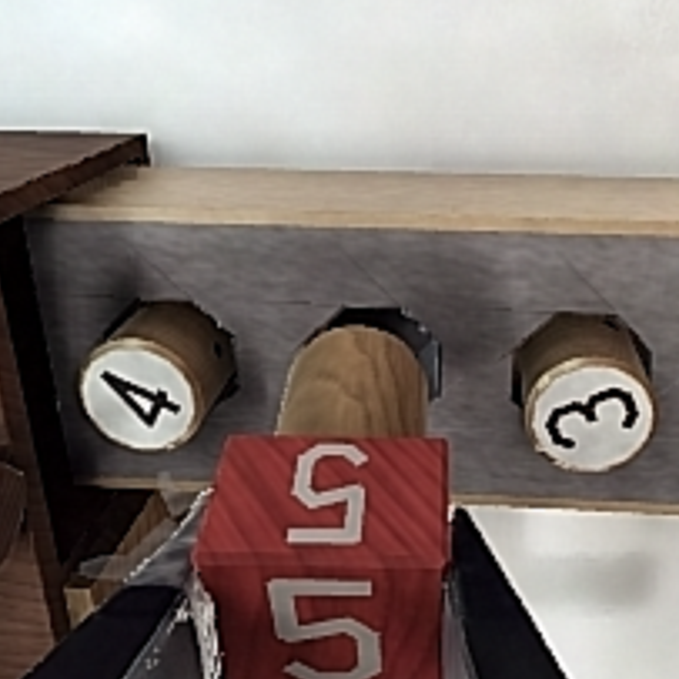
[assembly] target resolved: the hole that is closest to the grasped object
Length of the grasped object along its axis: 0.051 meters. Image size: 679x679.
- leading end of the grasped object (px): (359, 372)
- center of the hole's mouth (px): (373, 368)
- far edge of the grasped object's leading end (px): (345, 416)
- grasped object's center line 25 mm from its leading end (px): (346, 479)
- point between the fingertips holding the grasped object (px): (337, 541)
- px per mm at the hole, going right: 4.7
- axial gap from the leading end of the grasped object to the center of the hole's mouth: 26 mm
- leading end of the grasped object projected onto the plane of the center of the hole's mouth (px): (377, 316)
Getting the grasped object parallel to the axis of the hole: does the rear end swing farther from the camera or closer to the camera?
closer
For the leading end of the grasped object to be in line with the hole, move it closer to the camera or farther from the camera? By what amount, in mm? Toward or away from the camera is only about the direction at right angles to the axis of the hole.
12 mm farther
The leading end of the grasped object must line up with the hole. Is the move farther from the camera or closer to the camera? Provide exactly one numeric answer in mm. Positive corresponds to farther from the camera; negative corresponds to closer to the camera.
12
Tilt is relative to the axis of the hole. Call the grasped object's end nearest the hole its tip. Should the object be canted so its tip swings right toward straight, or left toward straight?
Right
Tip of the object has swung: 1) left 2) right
1
